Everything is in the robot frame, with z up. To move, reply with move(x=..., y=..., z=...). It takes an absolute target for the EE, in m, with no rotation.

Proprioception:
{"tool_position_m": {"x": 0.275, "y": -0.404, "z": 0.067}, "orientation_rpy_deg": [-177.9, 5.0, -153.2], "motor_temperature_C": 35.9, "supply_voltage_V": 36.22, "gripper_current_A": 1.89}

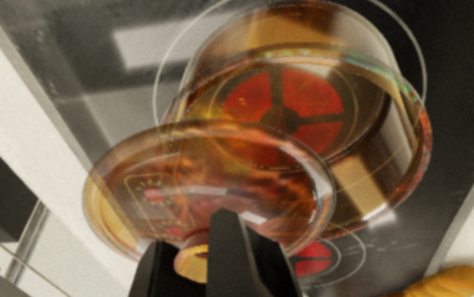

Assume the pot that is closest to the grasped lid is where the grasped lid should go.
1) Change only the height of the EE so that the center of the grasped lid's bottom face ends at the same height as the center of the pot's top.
move(x=0.275, y=-0.404, z=0.052)
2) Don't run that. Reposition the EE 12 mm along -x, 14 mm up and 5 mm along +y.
move(x=0.263, y=-0.399, z=0.081)
